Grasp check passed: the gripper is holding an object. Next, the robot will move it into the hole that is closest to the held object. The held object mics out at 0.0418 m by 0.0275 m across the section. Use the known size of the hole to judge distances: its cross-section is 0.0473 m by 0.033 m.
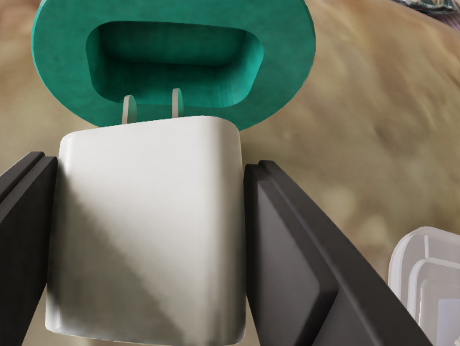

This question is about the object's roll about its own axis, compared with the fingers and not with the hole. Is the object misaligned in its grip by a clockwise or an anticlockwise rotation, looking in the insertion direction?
Anticlockwise
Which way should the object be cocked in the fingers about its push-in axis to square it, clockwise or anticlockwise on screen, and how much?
clockwise, 17°
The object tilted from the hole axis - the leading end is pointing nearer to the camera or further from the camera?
Nearer
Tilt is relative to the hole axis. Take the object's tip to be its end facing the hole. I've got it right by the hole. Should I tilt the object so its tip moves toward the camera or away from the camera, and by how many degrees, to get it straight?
Tip away from the camera, 6°
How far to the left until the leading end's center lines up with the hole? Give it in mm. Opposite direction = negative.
-5.2
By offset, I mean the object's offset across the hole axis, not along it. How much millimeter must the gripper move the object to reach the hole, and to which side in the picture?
5.2 mm to the right
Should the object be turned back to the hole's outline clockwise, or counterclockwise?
clockwise
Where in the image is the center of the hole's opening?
(173, 69)
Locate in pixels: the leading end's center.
(154, 93)
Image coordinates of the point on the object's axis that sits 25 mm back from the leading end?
(151, 184)
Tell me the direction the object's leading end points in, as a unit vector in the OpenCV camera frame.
[0.03, -0.96, 0.26]
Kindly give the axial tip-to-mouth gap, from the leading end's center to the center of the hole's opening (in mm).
9.3
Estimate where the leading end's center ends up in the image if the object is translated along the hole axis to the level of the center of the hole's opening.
(155, 68)
